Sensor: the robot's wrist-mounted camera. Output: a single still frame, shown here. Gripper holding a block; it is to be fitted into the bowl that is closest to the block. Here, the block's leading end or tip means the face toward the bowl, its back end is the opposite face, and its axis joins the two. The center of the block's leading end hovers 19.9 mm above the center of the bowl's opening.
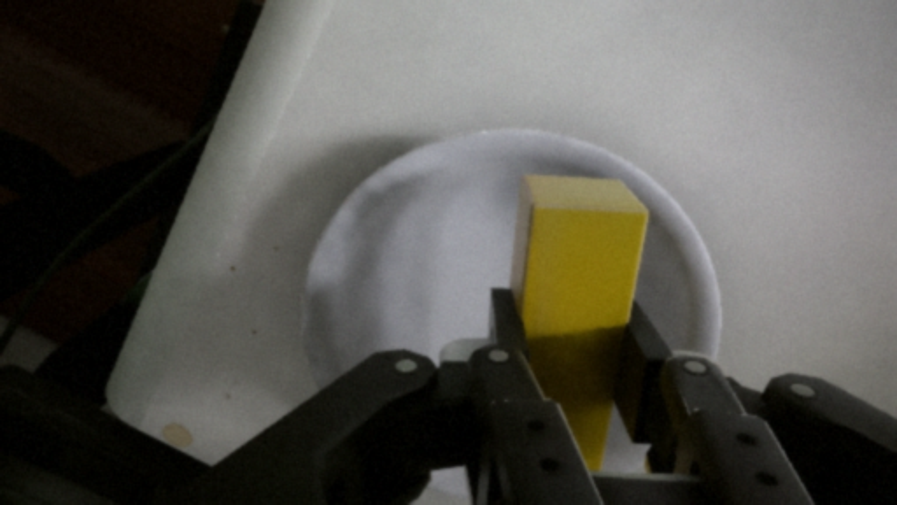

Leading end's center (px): [552, 314]
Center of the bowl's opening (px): [505, 338]
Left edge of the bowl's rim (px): [316, 349]
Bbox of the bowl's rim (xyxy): [316, 145, 706, 494]
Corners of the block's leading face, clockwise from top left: [520, 173], [621, 178], [579, 432], [494, 428]
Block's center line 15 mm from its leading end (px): [561, 340]
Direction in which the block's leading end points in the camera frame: [0.01, -0.37, 0.93]
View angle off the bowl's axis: 28.5°
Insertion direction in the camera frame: [0.09, -0.35, 0.93]
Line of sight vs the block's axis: 29.0°
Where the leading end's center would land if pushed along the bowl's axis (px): [548, 286]
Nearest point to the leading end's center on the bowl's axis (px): [505, 370]
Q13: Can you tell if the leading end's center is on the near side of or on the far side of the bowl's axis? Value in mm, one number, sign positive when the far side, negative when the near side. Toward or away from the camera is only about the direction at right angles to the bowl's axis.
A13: -18
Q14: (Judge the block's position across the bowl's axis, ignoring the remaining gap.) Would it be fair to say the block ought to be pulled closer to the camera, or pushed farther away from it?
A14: pushed
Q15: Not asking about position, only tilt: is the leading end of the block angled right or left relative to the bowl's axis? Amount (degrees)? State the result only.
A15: 4.5° left
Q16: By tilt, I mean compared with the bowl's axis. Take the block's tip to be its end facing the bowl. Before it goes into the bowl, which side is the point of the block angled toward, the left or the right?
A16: It's angled toward the left.
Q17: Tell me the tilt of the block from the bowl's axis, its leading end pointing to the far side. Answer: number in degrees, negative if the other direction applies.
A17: -1.7
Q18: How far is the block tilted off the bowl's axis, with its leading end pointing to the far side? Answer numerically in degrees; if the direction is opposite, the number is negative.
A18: -1.7
